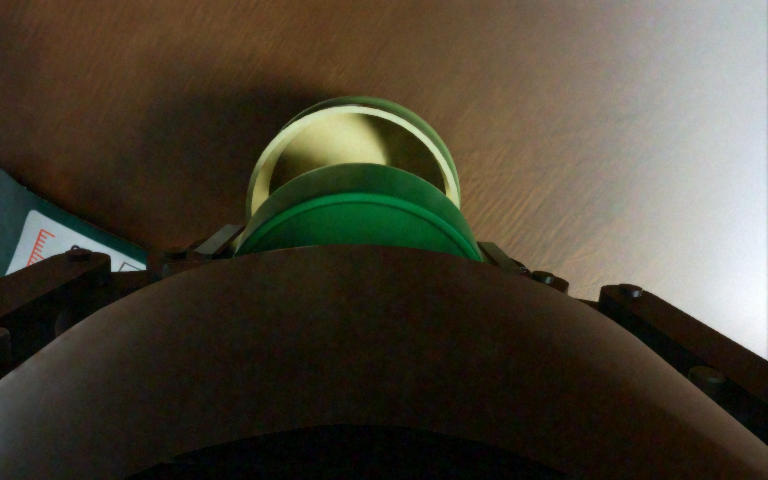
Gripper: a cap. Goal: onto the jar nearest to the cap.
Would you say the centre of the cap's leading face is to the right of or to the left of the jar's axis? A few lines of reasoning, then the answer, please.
Leading end at (359, 281), jar at (352, 216)
Gap along the axis ≈ 7.6 mm
Pushed straight on, it lands at (360, 273)
Its miss has a component of 7.9 px to the right
Scale that way ≈ 3.44 px/mm
Offset = 7.9 / 3.44 = 2.3 mm
Final answer: right
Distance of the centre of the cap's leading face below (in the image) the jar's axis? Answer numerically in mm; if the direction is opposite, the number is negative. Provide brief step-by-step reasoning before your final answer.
Leading end at (359, 281), jar at (352, 216)
Gap along the axis ≈ 7.6 mm
Pushed straight on, it lands at (360, 273)
Its miss has a component of 56.8 px toward the bottom of the picture
Scale that way ≈ 3.34 px/mm
Offset = 56.8 / 3.34 = 17.0 mm
Final answer: +17.0
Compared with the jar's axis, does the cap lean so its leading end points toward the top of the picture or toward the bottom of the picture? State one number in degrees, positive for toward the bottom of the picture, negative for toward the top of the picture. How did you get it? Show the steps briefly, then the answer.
Leading end at (359, 281)
10 mm back along its center line: (358, 298)
If it were straight, that would be at (357, 293)
The difference has a component of 5.7 px toward the bottom of the picture
At about 3.6 px/mm, that's 5.7 / 3.6 = 1.6 mm
Its back end leans asin(1.6 / 10) = 9° that way, so its leading end points toward the top of the picture
Final answer: -9
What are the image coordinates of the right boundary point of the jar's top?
(460, 216)
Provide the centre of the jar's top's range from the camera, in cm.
15.5 cm
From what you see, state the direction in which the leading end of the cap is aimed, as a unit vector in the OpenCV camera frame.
[-0.03, -0.39, 0.92]
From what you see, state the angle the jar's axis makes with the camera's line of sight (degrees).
12°
